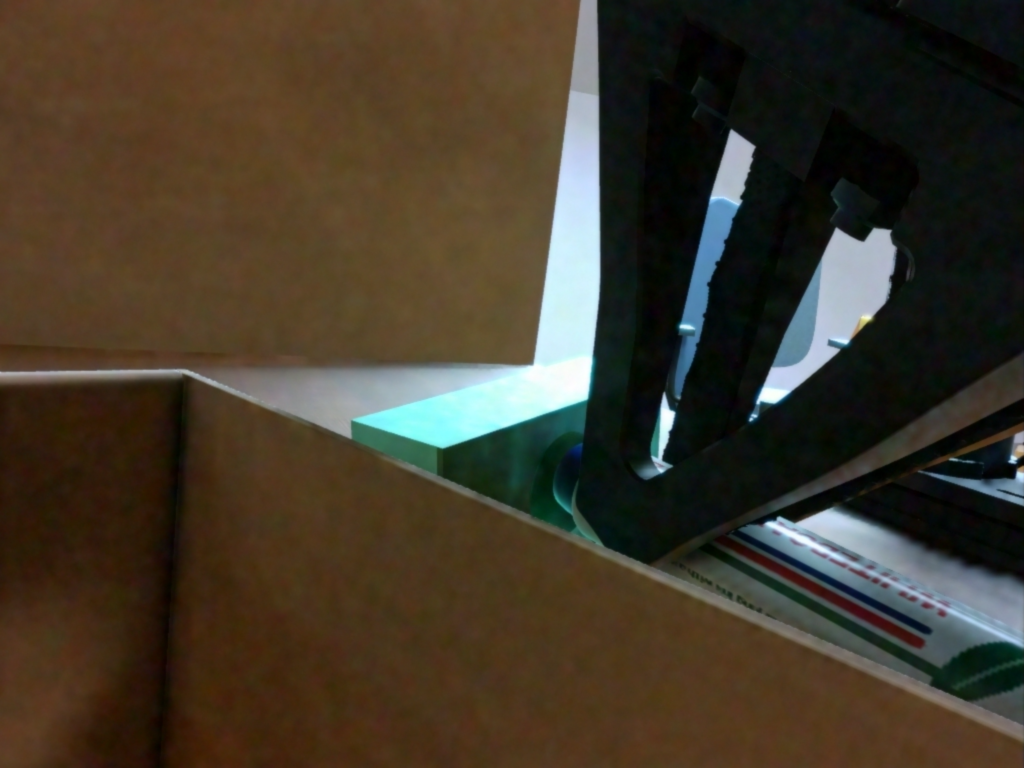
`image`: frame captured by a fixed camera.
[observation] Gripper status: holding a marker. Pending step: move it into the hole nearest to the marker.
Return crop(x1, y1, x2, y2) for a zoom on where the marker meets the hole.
crop(330, 140, 950, 760)
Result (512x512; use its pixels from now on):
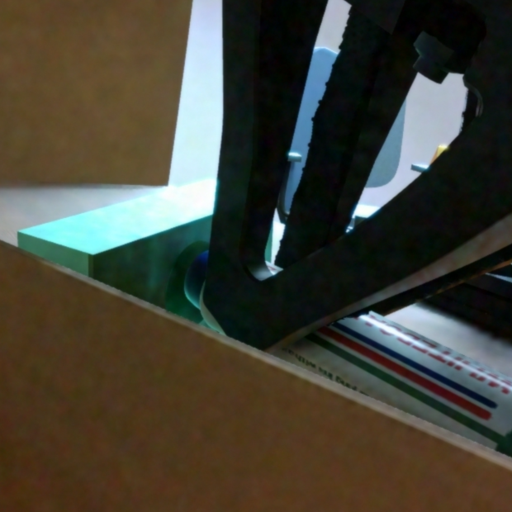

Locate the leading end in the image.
[203, 275]

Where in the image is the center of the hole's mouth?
[194, 285]

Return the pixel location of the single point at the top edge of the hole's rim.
[207, 241]

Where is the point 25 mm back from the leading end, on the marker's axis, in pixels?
[296, 325]

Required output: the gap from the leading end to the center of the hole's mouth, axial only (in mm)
1.5 mm

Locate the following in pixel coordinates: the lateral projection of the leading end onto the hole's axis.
[199, 287]

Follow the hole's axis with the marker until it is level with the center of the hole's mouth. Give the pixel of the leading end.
[197, 273]

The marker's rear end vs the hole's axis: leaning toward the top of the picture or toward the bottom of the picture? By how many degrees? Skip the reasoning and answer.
Down, 9°

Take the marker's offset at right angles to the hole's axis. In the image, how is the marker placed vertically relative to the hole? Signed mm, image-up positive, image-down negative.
+2.5 mm

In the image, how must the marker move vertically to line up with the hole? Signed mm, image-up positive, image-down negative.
-2.5 mm

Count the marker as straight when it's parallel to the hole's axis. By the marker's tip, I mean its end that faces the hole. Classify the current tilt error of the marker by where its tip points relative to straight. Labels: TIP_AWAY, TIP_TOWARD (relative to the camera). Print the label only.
TIP_AWAY

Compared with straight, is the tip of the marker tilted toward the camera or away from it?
The tip is tilted 9° away from the camera.
